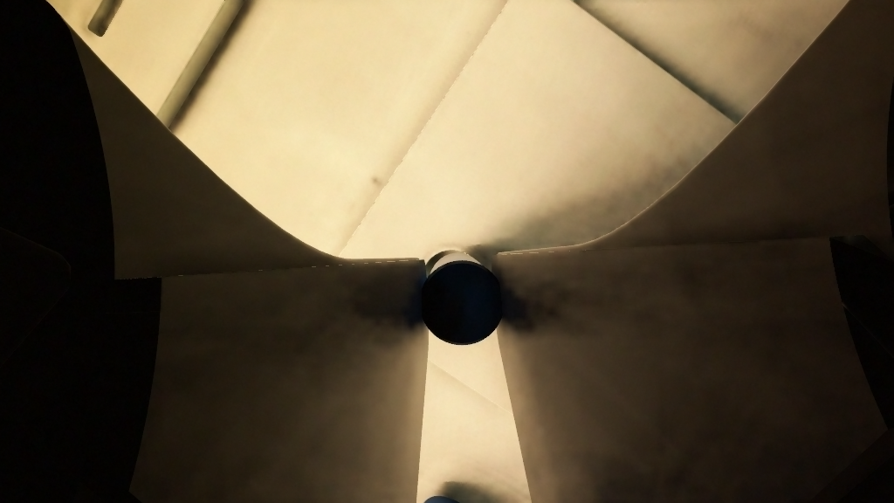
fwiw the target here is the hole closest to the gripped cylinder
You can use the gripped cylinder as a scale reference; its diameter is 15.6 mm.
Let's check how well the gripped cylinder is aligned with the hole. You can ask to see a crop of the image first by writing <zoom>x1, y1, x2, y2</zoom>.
<zoom>370, 220, 550, 400</zoom>
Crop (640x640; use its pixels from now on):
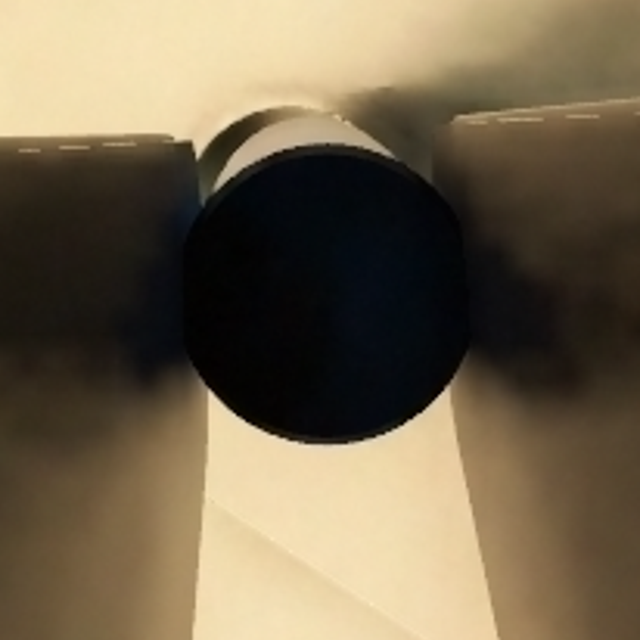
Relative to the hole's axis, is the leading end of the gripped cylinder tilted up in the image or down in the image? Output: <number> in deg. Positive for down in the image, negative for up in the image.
6
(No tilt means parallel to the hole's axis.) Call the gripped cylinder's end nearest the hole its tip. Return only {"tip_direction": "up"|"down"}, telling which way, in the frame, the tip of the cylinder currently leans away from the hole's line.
{"tip_direction": "down"}
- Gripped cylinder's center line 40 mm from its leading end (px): (322, 274)
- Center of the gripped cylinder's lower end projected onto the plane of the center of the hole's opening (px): (309, 208)
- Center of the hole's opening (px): (290, 211)
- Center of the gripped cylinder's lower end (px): (310, 214)
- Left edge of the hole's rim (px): (184, 212)
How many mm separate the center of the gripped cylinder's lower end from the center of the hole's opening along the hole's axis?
Hard to tell from nearly end-on: about 0 to 11 mm. A side view would settle it.
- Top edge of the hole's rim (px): (290, 106)
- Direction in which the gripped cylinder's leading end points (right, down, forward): [0.00, -0.03, 1.00]
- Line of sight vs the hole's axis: 11°
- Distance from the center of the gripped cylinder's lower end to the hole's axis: 1.6 mm
